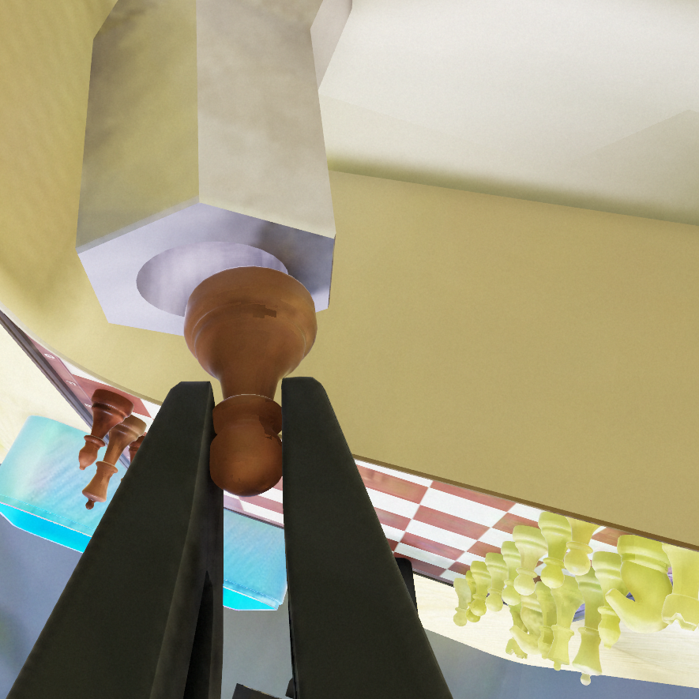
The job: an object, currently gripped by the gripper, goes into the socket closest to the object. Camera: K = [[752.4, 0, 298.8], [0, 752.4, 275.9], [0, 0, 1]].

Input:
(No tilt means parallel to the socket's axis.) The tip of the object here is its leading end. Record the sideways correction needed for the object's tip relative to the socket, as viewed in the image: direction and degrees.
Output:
Left, 3°
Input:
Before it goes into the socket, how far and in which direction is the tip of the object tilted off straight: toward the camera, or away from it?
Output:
15° away from the camera
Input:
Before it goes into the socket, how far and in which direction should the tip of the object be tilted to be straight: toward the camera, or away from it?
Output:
15° toward the camera
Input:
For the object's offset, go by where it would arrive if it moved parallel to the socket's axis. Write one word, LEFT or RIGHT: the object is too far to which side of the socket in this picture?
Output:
RIGHT
